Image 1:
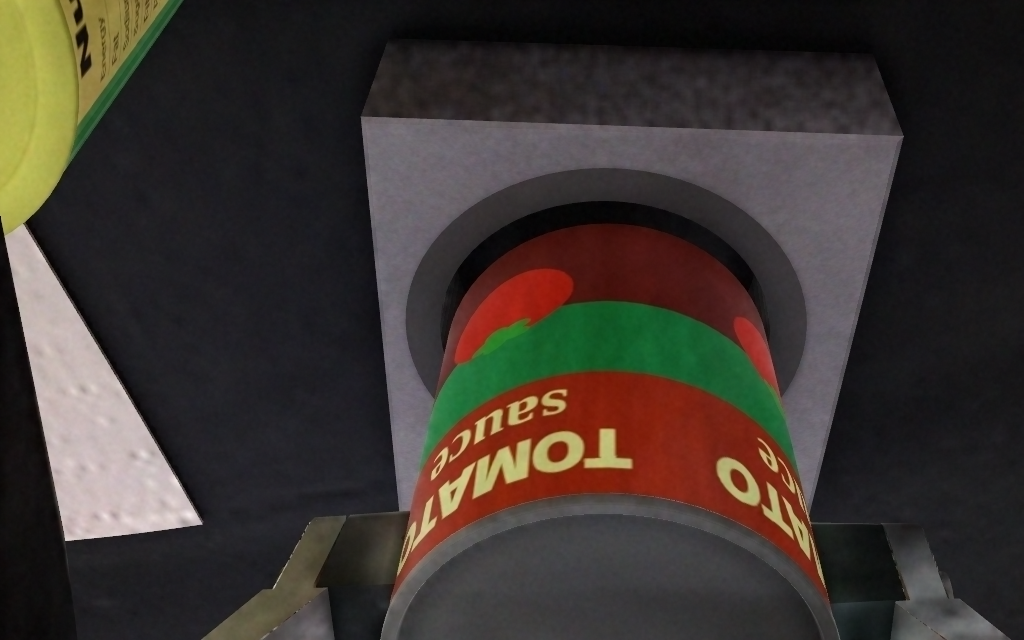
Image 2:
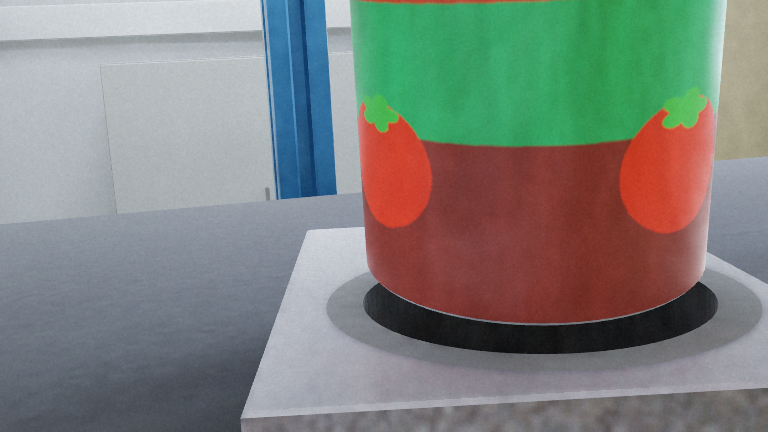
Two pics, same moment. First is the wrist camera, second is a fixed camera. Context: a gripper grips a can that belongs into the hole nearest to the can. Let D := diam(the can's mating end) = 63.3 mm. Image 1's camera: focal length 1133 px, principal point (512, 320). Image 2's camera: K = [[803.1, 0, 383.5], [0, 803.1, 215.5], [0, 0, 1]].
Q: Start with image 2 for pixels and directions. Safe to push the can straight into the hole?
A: No. Swing the can's tail end 9 degrees away from the camera, pivoting on its leading end. Then slide it straight in.
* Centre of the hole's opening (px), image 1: (603, 338)
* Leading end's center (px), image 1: (605, 366)
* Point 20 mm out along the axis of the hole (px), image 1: (601, 406)
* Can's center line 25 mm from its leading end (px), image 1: (605, 442)
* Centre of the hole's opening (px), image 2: (533, 293)
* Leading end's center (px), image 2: (529, 251)
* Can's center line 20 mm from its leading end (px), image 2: (530, 151)
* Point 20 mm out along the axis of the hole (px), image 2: (531, 192)
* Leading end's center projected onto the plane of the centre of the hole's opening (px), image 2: (530, 293)
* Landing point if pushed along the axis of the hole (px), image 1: (605, 338)
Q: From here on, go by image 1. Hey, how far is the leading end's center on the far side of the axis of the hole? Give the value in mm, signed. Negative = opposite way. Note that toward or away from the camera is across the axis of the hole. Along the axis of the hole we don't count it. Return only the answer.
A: 0
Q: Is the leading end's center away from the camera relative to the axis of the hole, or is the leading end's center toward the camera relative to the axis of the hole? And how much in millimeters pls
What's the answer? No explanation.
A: 0 mm
